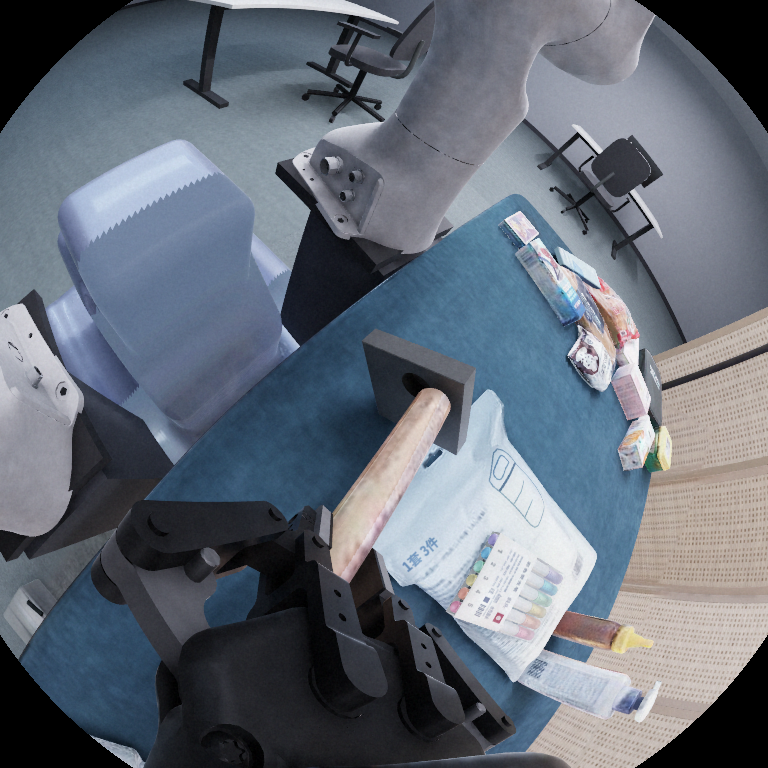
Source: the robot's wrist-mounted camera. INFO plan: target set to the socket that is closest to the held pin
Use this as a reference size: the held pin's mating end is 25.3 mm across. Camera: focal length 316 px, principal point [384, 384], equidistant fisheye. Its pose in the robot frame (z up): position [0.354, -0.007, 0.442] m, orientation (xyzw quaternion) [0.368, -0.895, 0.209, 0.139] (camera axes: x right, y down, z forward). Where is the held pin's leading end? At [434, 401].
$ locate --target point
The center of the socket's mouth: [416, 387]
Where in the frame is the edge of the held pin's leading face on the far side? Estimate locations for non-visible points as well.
[426, 411]
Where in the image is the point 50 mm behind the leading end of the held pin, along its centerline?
[404, 449]
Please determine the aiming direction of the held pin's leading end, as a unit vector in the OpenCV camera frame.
[0.46, -0.53, 0.71]
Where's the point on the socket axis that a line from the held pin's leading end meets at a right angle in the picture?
[411, 392]
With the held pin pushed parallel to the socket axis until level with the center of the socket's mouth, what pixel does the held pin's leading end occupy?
[439, 395]
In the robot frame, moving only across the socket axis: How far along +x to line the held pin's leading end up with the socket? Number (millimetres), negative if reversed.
13.5
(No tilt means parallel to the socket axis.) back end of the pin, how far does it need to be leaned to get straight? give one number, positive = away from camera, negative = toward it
+16.5°
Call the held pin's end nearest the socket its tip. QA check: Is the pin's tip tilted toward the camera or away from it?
The tip is tilted 16.5° away from the camera.
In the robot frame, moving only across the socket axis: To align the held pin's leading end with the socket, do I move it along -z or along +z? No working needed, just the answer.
-z
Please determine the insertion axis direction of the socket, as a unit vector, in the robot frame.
[0.00, -1.00, 0.00]
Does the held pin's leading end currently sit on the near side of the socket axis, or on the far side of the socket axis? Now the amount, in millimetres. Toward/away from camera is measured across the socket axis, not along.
Near side, 10.2 mm
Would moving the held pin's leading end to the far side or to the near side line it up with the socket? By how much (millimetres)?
Far side, 10.2 mm
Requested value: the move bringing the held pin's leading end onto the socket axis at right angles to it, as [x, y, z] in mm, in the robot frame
[13.5, 0.0, -13.9]
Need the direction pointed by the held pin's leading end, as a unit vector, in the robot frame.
[-0.01, -0.96, -0.29]
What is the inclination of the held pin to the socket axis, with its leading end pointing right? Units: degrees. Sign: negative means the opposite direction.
-3.8
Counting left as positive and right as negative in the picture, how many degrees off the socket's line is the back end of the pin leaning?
-3.8°
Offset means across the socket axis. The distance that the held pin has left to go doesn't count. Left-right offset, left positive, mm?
-16.5 mm
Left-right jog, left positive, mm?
16.5 mm
